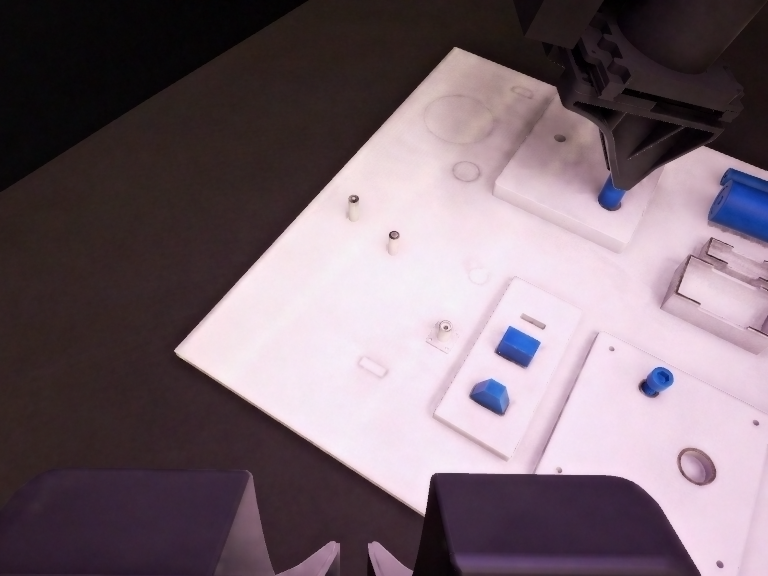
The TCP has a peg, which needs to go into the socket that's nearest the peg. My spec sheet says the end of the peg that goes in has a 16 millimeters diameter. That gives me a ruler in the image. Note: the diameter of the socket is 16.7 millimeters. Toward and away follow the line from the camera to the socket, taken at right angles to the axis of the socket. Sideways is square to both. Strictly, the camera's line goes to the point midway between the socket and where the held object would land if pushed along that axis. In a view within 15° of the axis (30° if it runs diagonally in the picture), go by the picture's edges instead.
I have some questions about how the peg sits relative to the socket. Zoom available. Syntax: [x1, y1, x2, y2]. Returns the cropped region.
[580, 140, 680, 240]
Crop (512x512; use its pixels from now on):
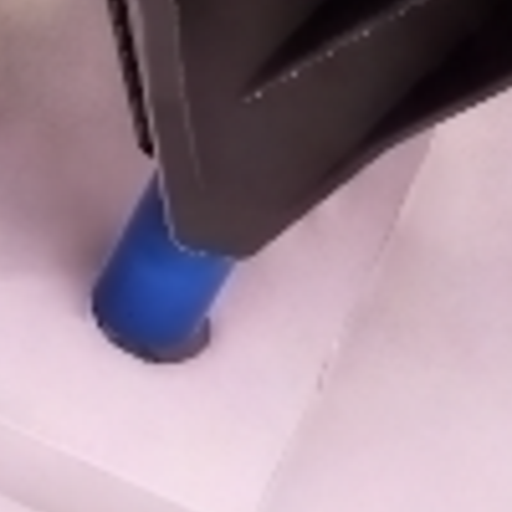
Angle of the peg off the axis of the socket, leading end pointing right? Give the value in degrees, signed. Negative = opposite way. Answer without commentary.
0
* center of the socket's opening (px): (152, 318)
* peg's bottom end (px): (145, 307)
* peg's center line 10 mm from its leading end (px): (172, 260)
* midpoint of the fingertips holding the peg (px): (191, 205)
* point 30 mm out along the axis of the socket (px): (235, 172)
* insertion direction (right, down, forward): [-0.04, 0.54, 0.84]
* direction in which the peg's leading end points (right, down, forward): [-0.04, 0.54, 0.84]
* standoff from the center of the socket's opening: 1.8 mm
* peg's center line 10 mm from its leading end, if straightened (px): (171, 260)
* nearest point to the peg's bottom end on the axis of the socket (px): (157, 309)
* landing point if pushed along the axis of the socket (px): (140, 315)
